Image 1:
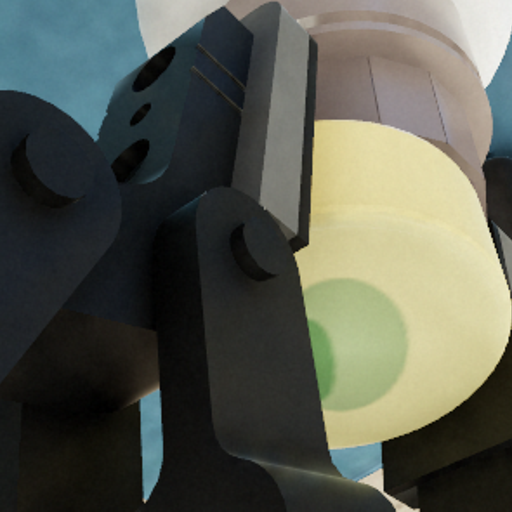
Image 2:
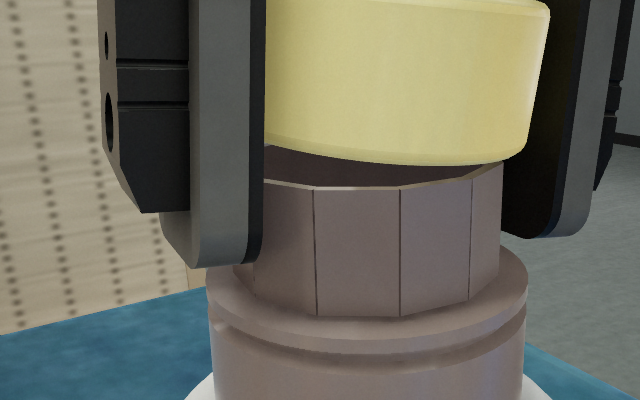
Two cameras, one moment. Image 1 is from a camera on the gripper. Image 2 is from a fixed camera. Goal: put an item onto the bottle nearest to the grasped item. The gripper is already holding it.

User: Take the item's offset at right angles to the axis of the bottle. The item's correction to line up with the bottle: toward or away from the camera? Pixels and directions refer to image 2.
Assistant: Toward

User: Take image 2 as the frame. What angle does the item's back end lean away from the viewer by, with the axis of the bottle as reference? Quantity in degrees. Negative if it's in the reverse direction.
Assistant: -1

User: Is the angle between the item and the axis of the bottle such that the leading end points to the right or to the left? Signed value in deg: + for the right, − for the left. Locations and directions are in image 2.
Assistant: -7

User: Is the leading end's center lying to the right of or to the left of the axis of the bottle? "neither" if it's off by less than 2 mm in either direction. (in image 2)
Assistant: neither
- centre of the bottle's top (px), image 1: [361, 223]
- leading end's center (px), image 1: [329, 242]
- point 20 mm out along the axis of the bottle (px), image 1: [380, 352]
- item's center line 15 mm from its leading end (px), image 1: [339, 329]
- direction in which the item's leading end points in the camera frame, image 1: [-0.13, -0.61, 0.79]
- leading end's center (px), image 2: [368, 128]
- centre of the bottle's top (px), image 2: [363, 155]
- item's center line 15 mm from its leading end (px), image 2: [381, 11]
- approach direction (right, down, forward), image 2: [0.03, 0.96, 0.27]
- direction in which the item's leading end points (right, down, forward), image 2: [-0.09, 0.95, 0.30]
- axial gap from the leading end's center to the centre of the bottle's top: 2.7 mm
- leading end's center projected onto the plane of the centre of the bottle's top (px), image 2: [368, 148]
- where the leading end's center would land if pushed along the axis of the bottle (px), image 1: [327, 227]
